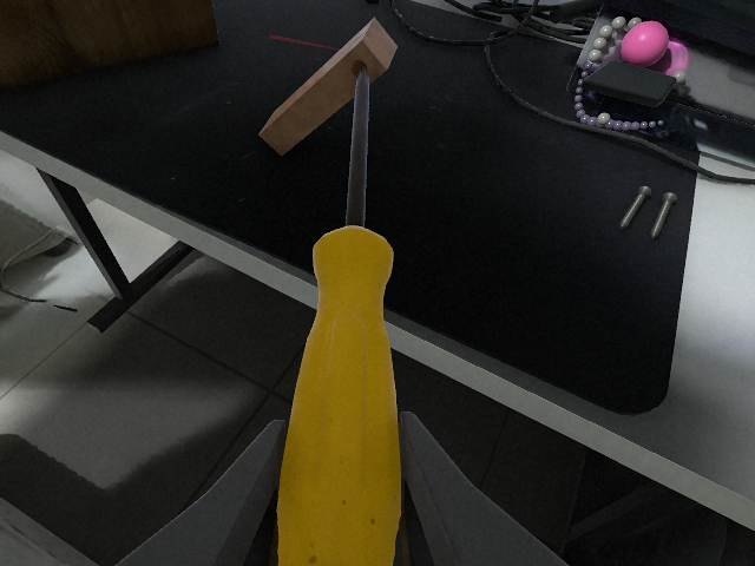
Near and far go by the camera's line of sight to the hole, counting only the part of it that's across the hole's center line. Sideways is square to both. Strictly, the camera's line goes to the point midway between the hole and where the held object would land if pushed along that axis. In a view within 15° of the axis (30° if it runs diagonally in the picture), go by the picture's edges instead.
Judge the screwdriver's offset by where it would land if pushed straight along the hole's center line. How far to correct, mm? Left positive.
2 mm

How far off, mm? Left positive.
-2 mm

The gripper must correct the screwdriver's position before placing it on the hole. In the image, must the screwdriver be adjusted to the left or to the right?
To the left

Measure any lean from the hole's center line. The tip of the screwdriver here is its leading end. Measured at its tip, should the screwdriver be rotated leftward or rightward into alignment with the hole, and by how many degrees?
Rightward, 11.4°

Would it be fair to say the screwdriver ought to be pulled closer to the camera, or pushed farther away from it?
pushed
